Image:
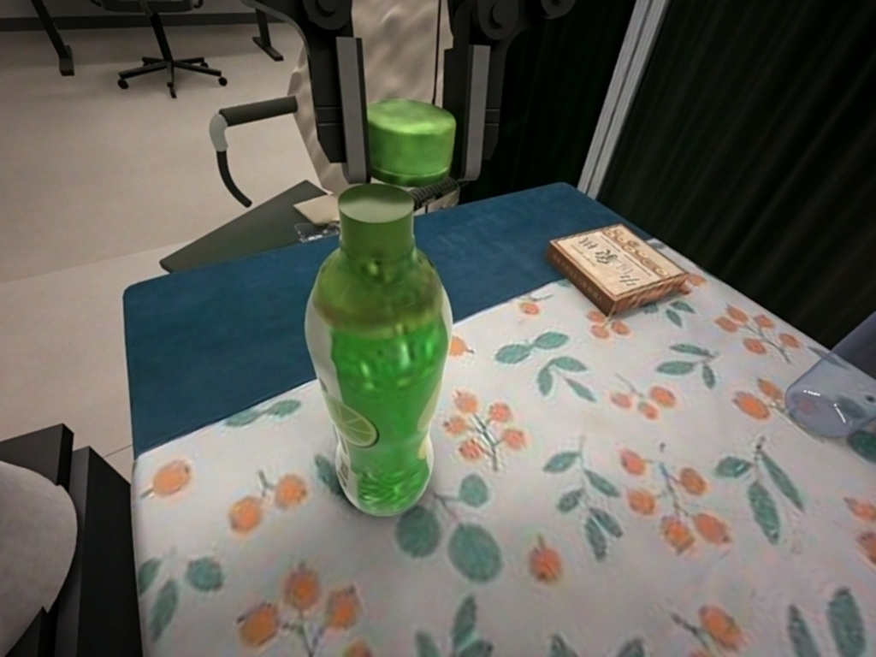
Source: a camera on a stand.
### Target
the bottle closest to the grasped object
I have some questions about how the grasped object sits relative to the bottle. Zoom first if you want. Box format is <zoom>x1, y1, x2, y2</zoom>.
<zoom>310, 30, 500, 220</zoom>
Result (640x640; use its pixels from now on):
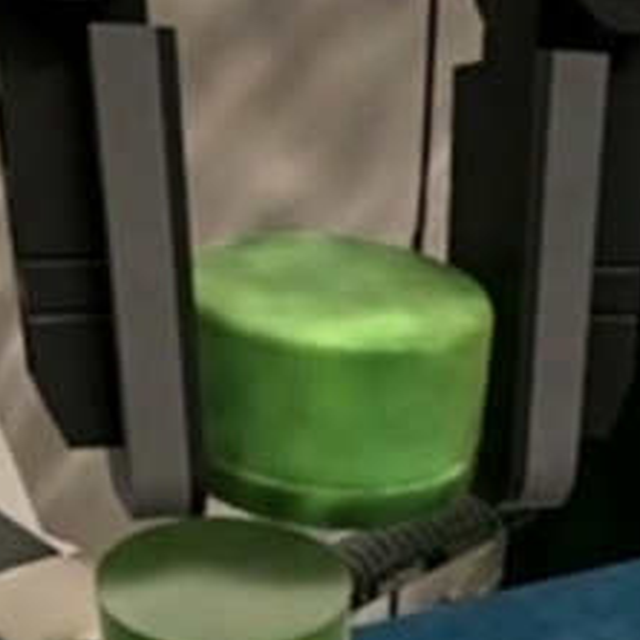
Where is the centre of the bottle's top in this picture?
(224, 577)
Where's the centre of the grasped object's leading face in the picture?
(326, 460)
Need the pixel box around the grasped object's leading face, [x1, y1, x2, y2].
[173, 397, 475, 532]
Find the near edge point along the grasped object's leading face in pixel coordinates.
(330, 531)
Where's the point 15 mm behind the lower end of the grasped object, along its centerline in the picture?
(334, 303)
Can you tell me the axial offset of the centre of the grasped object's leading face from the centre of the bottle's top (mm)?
7.5 mm
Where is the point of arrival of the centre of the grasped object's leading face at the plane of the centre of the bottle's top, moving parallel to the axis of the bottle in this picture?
(324, 530)
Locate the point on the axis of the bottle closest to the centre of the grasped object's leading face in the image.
(221, 505)
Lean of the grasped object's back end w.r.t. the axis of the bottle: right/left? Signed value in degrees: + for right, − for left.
+2
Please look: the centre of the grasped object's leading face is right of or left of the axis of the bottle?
right
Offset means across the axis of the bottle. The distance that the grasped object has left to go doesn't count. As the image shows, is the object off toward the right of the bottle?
Yes
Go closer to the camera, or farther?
Closer.
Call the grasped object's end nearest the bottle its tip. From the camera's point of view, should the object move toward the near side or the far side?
Toward the near side.
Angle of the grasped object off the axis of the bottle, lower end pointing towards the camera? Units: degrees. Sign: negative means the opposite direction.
+1
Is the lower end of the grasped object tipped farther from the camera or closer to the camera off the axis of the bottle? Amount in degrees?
closer, 1 degree
